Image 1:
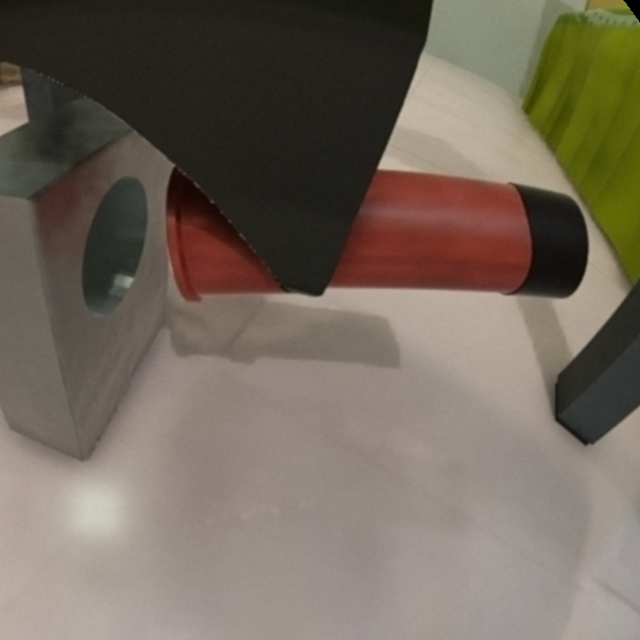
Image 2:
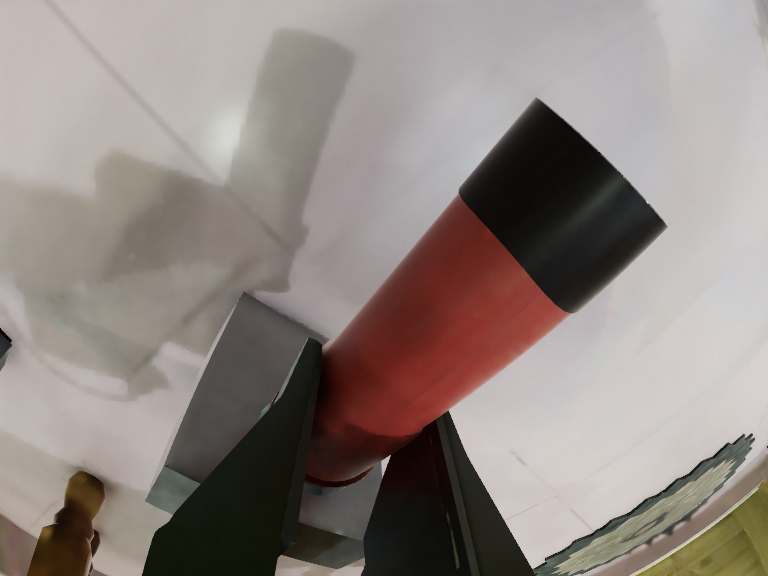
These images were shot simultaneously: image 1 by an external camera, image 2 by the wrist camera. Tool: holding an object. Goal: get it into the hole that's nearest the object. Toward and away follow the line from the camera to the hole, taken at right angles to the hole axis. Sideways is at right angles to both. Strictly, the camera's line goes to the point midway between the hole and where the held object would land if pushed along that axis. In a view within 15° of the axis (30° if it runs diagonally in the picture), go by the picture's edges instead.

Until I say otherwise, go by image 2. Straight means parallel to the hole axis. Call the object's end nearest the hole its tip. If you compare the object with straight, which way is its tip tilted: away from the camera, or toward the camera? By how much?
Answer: Away from the camera, 17 degrees
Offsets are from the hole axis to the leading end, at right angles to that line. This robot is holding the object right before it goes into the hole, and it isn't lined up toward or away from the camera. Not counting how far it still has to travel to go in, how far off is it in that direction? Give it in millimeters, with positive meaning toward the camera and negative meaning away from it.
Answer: +10.4 mm
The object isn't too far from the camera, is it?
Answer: No, it isn't.
